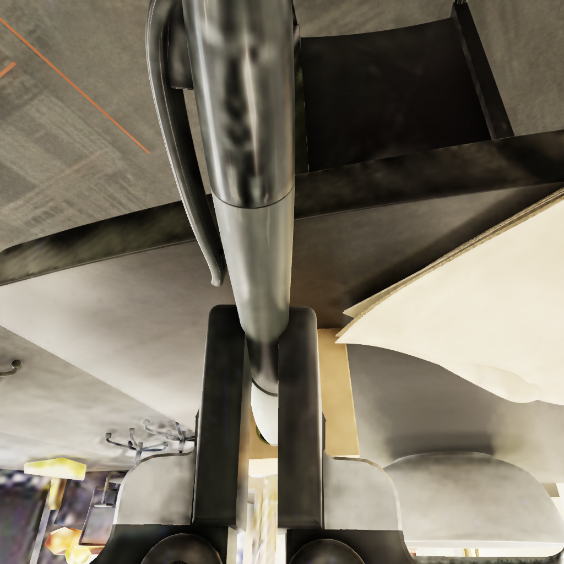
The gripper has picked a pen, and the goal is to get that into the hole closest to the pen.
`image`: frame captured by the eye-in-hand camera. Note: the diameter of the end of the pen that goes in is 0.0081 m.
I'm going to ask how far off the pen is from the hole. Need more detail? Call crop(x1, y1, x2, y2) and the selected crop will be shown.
crop(240, 380, 350, 490)
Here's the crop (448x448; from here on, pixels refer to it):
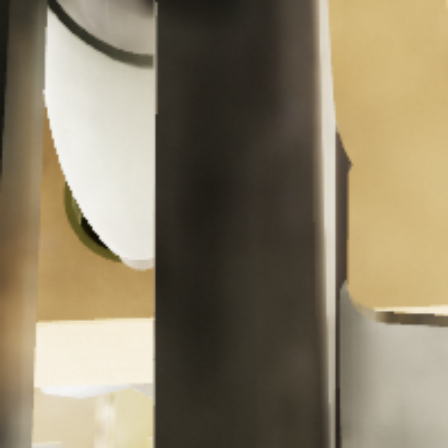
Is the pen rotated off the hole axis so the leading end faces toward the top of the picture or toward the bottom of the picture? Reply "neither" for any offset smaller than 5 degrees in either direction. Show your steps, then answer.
Leading end at [141, 245]
30 mm back along its center line: [131, 119]
If it were straight, that would be at [132, 142]
The difference has a component of 22.9 px toward the top of the picture
At about 14.82 px/mm, that's 22.9 / 14.82 = 1.5 mm
Its tail end leans asin(1.5 / 30) = 3° that way, so its leading end points toward the bottom of the picture
=> neither
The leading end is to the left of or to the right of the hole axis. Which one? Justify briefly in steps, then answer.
Leading end at [141, 245], hole at [131, 193]
Gap along the axis ≈ 5.9 mm
Pushed straight in, it lands at [143, 261]
Its miss has a component of 13.1 px right
Scale that way ≈ 11.79 px/mm
Offset = 13.1 / 11.79 = 1.1 mm
=> Right
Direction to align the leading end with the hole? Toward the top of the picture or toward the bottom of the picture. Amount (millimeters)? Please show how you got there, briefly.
Leading end at [141, 245], hole at [131, 193]
Gap along the axis ≈ 5.9 mm
Pushed straight in, it lands at [143, 261]
Its miss has a component of 68.2 px toward the bottom of the picture
Scale that way ≈ 12.11 px/mm
Offset = 68.2 / 12.11 = 5.6 mm
=> 5.6 mm up
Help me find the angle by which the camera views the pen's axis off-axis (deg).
16
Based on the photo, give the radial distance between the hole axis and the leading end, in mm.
5.7
